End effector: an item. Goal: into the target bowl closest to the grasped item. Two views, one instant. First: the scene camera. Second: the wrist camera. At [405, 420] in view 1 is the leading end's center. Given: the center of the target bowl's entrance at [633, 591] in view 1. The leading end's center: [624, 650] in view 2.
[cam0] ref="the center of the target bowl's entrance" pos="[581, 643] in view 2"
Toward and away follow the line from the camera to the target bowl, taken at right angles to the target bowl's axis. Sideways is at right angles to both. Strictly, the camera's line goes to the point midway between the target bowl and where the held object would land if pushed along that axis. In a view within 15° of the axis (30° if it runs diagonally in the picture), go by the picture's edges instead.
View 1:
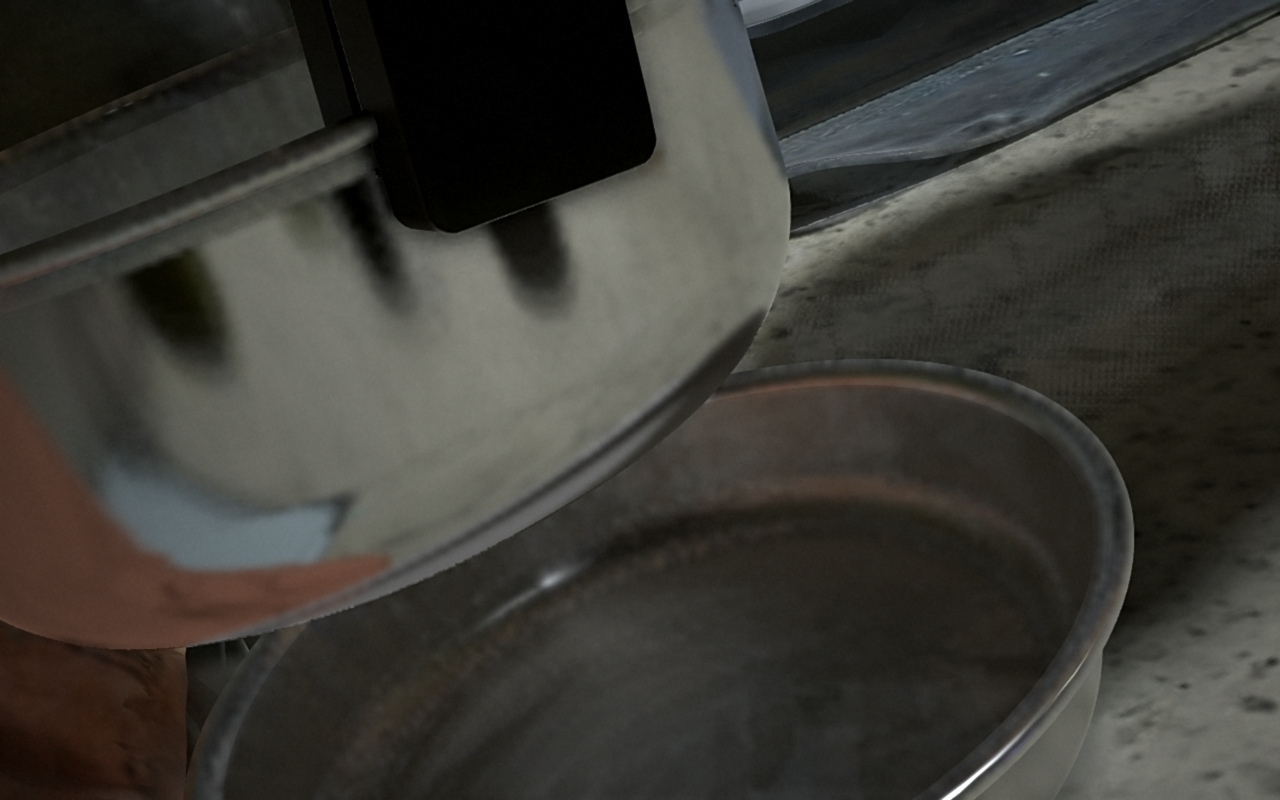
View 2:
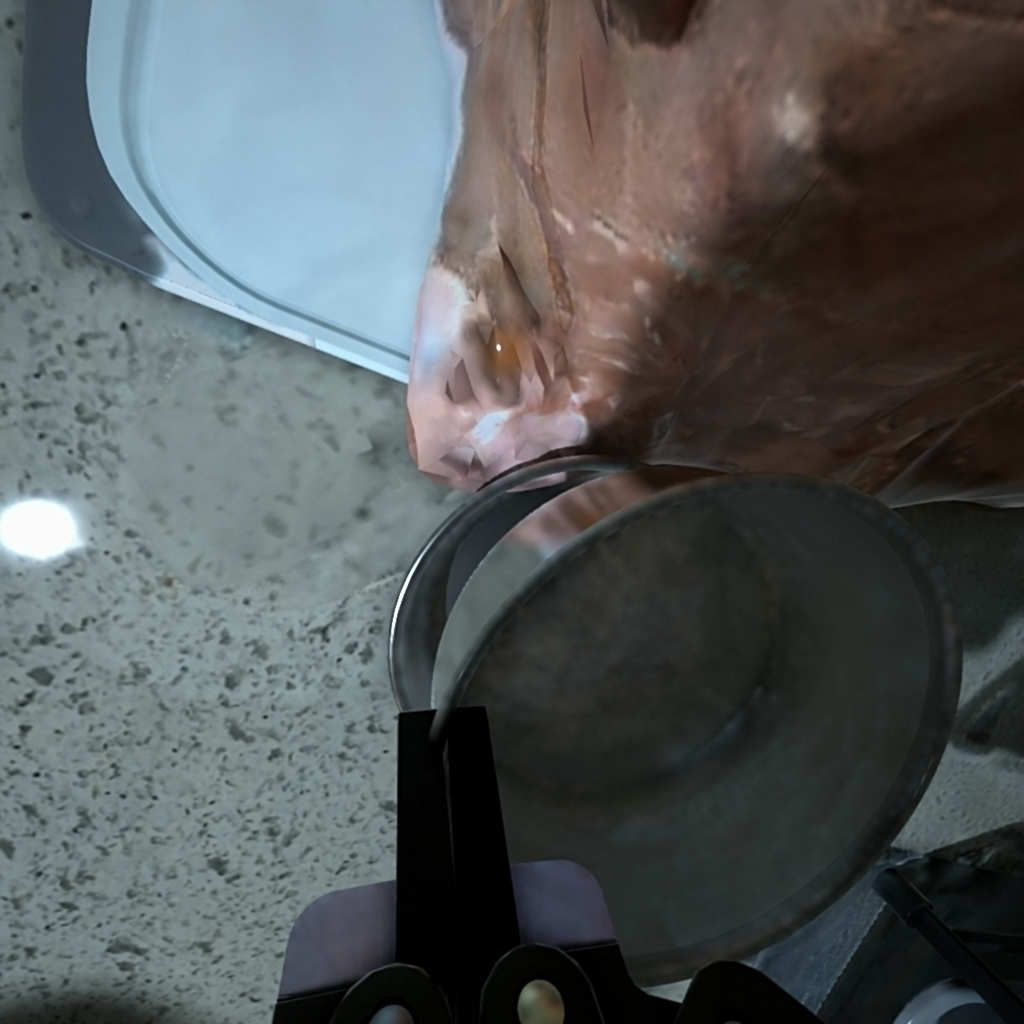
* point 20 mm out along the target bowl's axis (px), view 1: [582, 470]
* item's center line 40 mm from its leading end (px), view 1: [258, 105]
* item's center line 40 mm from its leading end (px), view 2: [713, 756]
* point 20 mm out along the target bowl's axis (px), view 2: [603, 675]
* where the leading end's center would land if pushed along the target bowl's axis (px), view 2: [574, 588]
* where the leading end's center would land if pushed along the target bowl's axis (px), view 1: [530, 689]
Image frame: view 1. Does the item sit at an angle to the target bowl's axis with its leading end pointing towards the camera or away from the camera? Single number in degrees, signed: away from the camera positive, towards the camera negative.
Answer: -1
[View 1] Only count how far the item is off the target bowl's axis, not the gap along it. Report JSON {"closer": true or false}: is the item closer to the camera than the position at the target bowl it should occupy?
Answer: {"closer": true}
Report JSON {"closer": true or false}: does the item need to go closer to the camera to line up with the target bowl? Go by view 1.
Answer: {"closer": false}
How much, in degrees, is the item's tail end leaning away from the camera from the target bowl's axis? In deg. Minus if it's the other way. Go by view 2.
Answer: 0
